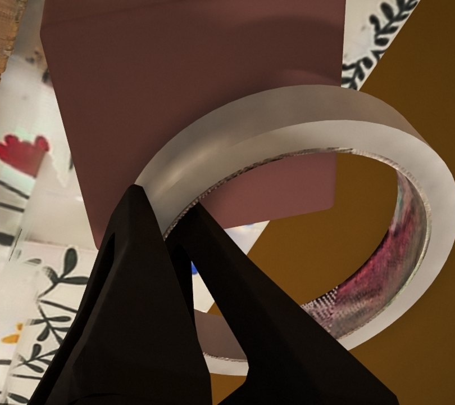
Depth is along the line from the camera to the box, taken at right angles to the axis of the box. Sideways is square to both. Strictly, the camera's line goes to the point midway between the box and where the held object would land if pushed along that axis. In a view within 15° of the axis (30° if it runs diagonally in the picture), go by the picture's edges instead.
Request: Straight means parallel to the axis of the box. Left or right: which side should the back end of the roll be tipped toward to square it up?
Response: Right
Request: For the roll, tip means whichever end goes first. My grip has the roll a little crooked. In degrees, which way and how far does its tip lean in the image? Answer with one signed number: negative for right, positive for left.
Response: -4°
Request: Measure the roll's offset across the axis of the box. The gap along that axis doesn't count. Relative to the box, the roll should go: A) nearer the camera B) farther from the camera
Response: A
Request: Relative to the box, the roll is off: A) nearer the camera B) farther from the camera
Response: B
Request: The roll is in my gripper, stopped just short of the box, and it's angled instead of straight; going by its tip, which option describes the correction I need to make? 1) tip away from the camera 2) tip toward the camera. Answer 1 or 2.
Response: 1
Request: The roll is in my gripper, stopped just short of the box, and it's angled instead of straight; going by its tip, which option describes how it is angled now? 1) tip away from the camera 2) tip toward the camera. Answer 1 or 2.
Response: 2
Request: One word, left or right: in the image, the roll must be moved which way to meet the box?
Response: left
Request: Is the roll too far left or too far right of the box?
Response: right
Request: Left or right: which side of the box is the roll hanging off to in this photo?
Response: right
